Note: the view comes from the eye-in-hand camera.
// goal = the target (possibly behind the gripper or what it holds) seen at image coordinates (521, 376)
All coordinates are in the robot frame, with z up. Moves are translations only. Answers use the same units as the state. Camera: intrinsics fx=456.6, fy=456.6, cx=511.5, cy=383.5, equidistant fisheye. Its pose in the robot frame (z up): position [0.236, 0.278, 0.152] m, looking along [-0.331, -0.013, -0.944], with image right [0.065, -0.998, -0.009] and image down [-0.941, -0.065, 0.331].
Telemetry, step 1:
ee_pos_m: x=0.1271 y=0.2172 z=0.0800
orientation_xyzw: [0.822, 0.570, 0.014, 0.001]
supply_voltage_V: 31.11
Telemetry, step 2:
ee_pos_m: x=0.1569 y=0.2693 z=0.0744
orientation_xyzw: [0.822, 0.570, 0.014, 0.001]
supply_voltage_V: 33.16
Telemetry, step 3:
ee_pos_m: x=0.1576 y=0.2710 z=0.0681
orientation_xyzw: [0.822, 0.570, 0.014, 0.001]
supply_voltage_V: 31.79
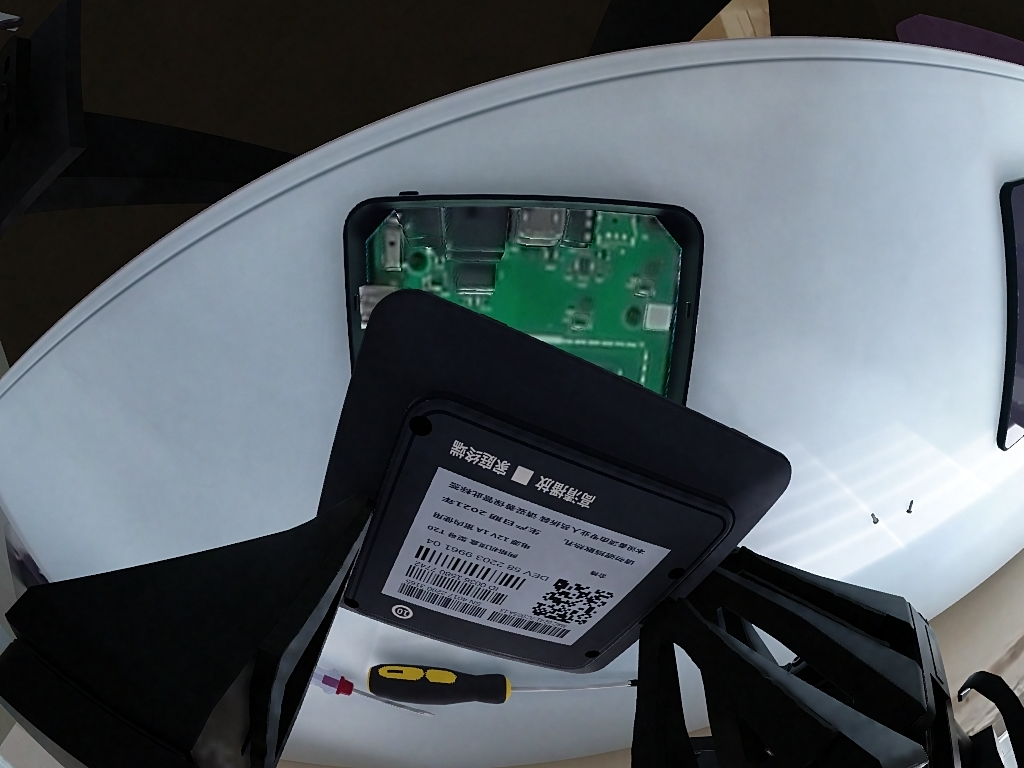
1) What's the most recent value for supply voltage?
31.79 V
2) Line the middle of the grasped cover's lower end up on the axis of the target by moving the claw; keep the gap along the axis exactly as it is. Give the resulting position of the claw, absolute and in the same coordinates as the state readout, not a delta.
x=0.1906 y=0.2736 z=0.0681
